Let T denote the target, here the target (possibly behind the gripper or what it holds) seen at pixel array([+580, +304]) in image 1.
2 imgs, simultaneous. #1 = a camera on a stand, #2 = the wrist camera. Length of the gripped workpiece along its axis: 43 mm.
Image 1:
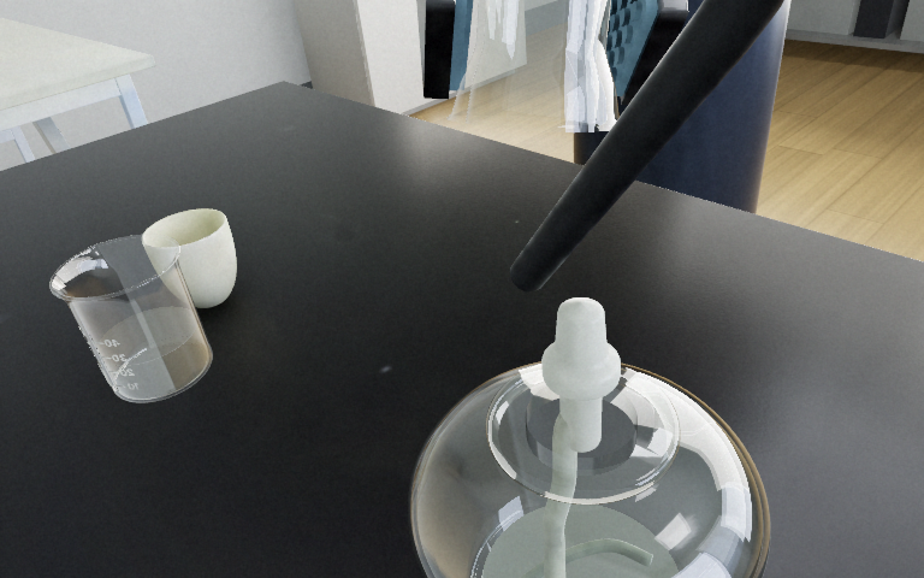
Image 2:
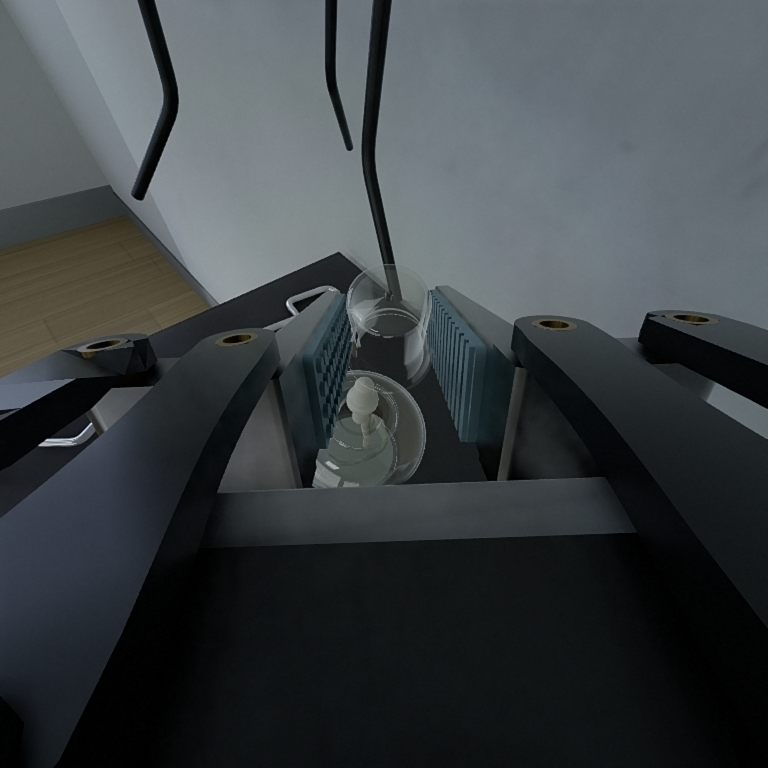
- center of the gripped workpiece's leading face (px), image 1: [534, 125]
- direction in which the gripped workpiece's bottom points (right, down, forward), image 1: [-0.05, 0.95, 0.31]
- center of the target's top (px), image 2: [364, 383]
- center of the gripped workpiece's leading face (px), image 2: [389, 352]
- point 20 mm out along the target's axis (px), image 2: [367, 360]
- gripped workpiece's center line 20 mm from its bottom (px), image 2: [389, 330]
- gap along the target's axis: 38 mm
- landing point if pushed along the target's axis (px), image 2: [379, 398]
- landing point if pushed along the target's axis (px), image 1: [540, 286]
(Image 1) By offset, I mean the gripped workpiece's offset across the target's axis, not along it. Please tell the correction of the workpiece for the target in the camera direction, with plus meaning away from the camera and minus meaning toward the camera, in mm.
-7 mm
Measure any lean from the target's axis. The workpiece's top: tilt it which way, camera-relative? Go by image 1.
Toward the camera.
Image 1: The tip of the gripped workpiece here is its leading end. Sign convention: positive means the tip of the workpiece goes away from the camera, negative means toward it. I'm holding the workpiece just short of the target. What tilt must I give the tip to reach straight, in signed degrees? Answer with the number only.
16
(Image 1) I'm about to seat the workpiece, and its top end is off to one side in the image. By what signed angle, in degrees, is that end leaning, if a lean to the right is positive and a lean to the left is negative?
6°
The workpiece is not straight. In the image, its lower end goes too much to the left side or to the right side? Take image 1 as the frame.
left
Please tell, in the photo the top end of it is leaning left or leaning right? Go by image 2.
left
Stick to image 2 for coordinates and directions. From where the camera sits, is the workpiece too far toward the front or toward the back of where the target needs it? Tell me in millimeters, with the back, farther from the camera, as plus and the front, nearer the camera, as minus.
-7 mm
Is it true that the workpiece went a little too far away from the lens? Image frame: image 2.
No
